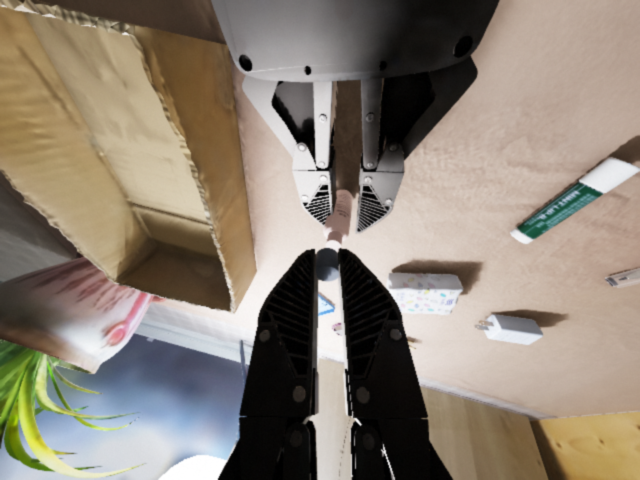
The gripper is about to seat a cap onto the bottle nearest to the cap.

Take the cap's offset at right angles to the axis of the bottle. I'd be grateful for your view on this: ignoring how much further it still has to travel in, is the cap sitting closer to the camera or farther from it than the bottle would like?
closer
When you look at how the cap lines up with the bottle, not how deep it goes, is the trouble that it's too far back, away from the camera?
No
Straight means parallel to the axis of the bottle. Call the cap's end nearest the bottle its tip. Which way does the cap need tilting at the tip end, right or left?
Right
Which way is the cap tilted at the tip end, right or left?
Left
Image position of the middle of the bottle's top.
(333, 246)
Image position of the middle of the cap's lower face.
(327, 255)
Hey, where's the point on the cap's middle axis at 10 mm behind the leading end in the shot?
(327, 267)
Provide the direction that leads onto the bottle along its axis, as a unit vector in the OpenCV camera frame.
[0.18, -0.64, 0.74]
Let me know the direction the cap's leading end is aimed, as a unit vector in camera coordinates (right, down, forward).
[0.01, -0.64, 0.77]
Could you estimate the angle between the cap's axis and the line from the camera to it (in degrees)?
45
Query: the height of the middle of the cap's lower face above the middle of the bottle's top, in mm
18.2
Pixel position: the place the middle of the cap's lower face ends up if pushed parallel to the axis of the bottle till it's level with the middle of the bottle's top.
(330, 237)
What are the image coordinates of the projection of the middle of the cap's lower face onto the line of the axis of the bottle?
(329, 264)
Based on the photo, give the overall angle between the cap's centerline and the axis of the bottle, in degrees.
10
